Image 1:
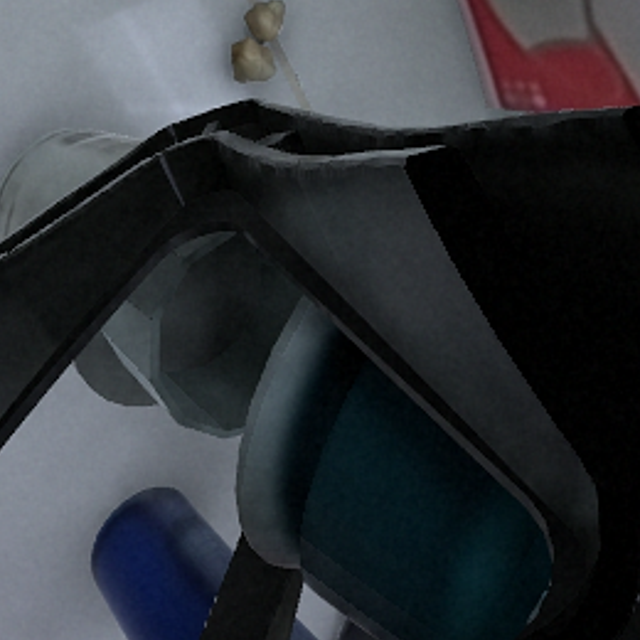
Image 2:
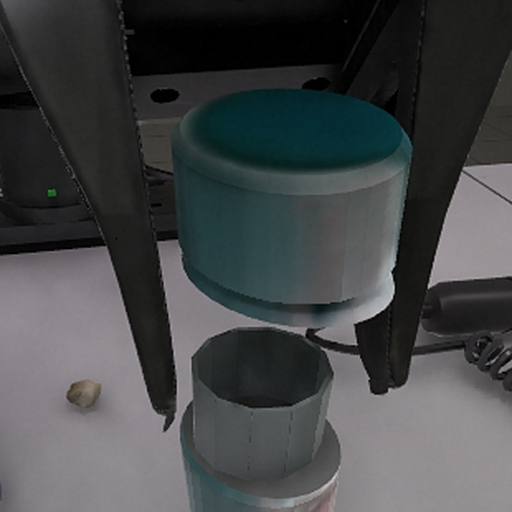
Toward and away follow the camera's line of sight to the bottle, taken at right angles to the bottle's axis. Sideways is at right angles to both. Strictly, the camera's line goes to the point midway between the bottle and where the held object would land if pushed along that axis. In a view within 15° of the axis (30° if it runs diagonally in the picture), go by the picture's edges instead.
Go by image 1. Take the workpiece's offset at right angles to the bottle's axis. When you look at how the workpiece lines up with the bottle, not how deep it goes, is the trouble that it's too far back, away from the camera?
No

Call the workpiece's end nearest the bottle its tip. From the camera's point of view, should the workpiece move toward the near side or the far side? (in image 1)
Toward the far side.

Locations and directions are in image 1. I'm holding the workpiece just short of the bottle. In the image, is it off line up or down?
up

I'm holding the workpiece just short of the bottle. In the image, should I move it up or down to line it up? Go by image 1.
down
